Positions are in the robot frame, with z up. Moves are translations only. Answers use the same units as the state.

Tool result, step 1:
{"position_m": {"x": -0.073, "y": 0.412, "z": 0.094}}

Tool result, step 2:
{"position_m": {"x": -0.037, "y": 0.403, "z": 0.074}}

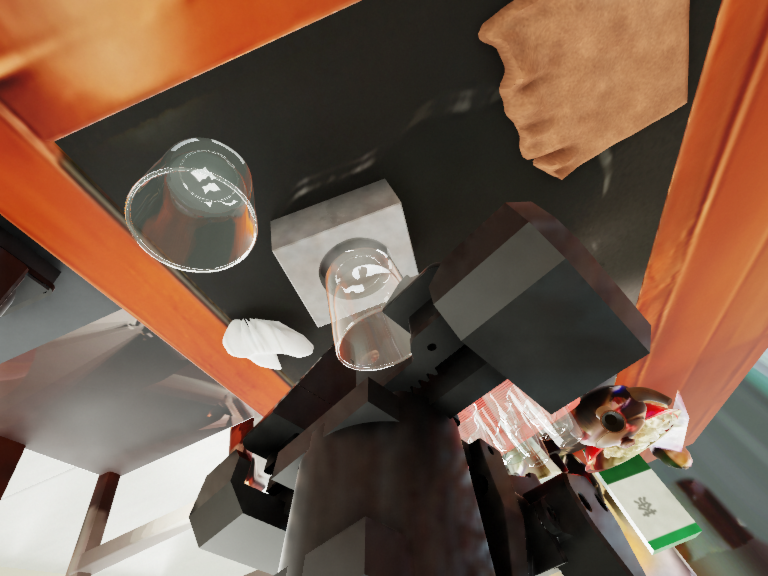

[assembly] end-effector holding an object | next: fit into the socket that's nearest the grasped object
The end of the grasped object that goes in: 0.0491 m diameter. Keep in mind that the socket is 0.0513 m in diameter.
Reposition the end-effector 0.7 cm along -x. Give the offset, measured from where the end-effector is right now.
{"x": -0.007, "y": 0.000, "z": 0.000}
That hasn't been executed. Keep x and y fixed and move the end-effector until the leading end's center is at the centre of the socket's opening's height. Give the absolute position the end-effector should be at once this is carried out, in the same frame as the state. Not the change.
{"x": -0.037, "y": 0.403, "z": 0.070}
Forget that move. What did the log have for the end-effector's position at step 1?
{"x": -0.073, "y": 0.412, "z": 0.094}
